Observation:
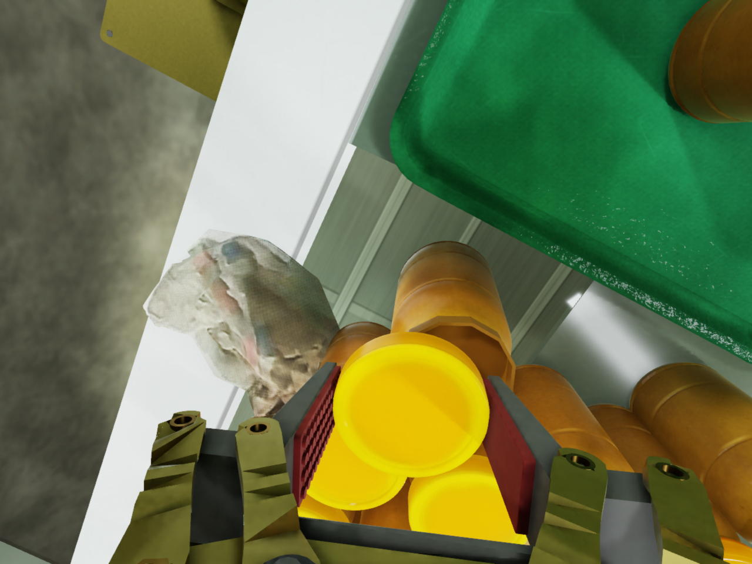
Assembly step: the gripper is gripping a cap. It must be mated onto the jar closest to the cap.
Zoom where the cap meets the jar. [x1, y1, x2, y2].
[220, 194, 590, 564]
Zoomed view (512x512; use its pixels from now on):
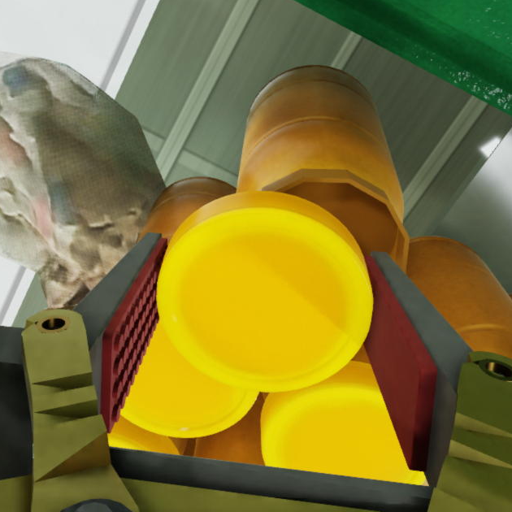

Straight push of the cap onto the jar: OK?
Not yet. Shift the cap 18 mm to the right and 1 mm toward the viewer. Then slide it straight on.
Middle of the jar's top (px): (322, 254)
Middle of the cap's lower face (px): (262, 283)
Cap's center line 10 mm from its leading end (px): (262, 306)
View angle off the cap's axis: 36°
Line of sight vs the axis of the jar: 32°
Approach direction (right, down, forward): [0.10, -0.29, 0.95]
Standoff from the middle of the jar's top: 13 mm
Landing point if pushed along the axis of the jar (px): (262, 259)
